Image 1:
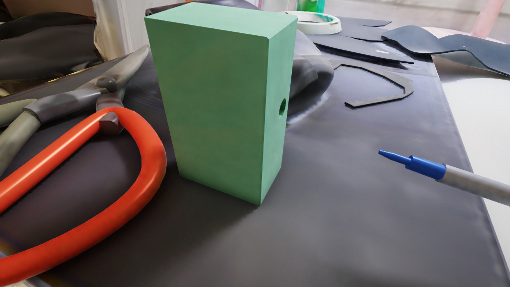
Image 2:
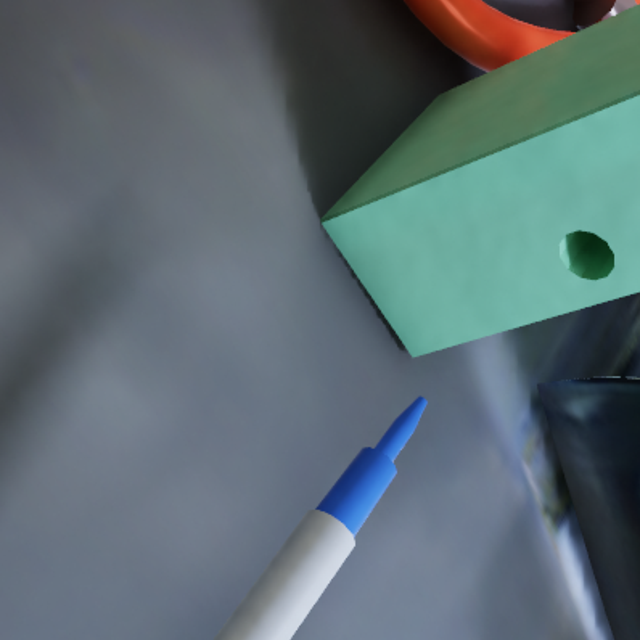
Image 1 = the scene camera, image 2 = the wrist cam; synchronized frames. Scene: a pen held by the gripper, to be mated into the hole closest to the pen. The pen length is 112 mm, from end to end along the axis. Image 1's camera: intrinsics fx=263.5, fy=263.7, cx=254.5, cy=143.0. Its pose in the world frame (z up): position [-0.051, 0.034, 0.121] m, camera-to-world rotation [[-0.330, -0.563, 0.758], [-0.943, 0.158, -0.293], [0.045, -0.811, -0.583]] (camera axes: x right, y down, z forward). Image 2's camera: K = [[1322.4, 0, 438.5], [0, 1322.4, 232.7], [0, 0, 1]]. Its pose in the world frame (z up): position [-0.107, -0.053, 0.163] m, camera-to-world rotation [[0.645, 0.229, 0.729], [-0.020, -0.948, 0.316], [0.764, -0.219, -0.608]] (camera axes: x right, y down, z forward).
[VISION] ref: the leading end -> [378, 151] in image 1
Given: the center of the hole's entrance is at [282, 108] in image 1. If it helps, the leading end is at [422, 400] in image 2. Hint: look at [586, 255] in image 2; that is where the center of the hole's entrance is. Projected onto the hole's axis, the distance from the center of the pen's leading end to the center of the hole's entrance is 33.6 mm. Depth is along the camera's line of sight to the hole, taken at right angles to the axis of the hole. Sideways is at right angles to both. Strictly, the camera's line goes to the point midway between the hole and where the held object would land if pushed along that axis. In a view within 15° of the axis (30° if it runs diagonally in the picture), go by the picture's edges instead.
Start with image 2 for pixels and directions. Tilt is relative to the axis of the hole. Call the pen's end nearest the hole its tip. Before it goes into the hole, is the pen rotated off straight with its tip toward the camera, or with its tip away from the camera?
It's rotated with its tip toward the camera.

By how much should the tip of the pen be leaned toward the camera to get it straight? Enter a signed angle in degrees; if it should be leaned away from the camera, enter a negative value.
-9°

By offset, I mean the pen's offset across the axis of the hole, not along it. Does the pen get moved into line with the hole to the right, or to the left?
right

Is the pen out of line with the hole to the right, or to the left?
left

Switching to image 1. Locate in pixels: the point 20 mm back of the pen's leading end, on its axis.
[447, 174]

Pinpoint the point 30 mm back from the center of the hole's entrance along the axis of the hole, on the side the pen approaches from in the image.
[371, 130]

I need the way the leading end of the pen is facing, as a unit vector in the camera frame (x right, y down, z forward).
[-0.93, -0.33, 0.17]

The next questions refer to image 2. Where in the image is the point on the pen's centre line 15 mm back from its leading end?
[346, 507]

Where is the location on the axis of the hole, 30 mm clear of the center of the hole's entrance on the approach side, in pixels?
[487, 408]

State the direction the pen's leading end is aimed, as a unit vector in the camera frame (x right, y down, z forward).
[0.49, -0.62, 0.62]

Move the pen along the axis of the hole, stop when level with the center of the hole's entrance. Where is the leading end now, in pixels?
[542, 230]

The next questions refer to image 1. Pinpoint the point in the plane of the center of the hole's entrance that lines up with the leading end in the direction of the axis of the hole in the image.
[276, 124]
